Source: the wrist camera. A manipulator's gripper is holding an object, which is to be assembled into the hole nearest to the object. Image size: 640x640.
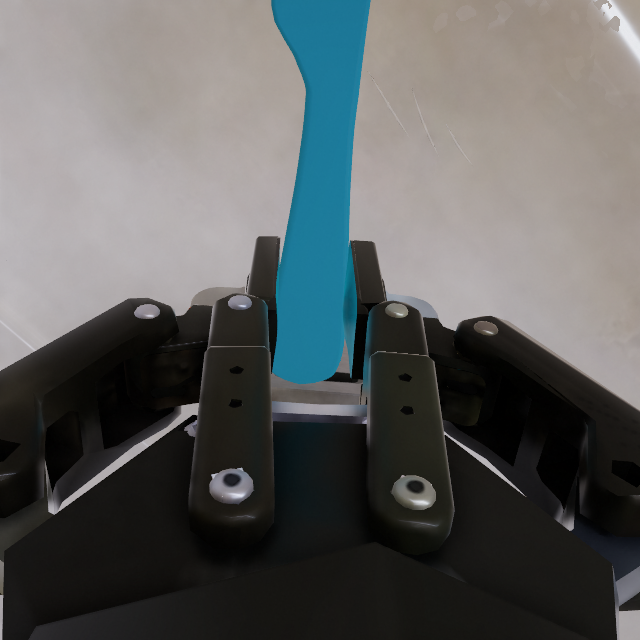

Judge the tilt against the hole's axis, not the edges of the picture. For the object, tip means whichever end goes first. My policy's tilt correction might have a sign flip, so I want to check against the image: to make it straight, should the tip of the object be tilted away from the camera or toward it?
The tip should be tilted toward the camera.

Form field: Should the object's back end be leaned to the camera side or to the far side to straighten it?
The back end should be leaned 14.4° to the far side.

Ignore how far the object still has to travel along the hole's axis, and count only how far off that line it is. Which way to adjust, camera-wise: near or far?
Far.

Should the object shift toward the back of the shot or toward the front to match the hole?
Toward the back

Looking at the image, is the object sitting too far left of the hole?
Yes

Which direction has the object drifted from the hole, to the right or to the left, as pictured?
It has drifted to the left.

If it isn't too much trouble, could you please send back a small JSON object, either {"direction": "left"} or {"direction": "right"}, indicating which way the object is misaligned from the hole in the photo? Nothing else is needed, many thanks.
{"direction": "left"}
